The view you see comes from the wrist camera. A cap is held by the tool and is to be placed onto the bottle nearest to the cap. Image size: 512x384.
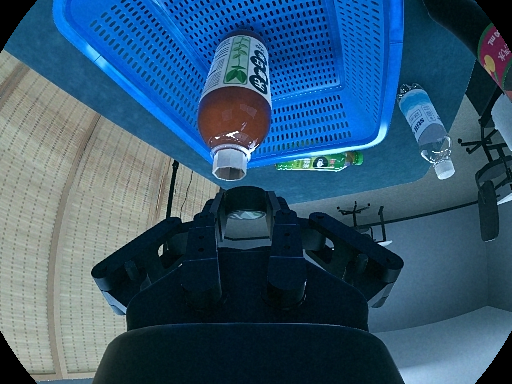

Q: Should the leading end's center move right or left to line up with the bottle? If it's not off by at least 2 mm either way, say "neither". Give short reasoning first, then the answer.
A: Leading end at x=245, y=193, bottle at x=229, y=174
Gap along the axis ≈ 12.9 mm
Pushed straight on, it lands at x=245, y=177
Its miss has a component of 16.7 px right
Scale that way ≈ 1.33 px/mm
Offset = 16.7 / 1.33 = 12.6 mm
Answer: left
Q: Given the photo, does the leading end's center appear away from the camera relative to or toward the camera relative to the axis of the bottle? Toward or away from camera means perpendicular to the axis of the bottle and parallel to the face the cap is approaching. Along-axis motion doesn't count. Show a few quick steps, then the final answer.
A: Leading end at x=245, y=193, bottle at x=229, y=174
Gap along the axis ≈ 12.9 mm
Pushed straight on, it lands at x=245, y=177
Its miss has a component of 3.0 px away from the camera
Scale that way ≈ 0.59 px/mm
Offset = 3.0 / 0.59 = 5.1 mm
Answer: away
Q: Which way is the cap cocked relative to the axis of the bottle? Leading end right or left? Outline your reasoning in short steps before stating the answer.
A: Leading end at x=245, y=193
10 mm back along its center line: x=245, y=206
If it were straight, that would be at x=244, y=206
The difference has a component of 0.9 px right
At about 1.38 px/mm, that's 0.9 / 1.38 = 0.7 mm
Its rear end leans asin(0.7 / 10) = 4° that way, so its leading end points left
Answer: left
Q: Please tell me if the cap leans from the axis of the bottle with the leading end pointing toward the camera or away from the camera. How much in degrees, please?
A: 0 degrees
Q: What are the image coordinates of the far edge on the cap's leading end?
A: x=244, y=200
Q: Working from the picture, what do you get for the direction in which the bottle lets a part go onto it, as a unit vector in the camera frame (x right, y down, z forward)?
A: [0.01, -0.93, 0.37]
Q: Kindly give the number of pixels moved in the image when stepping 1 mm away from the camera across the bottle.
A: 0.6
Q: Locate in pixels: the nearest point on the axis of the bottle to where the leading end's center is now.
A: x=228, y=190
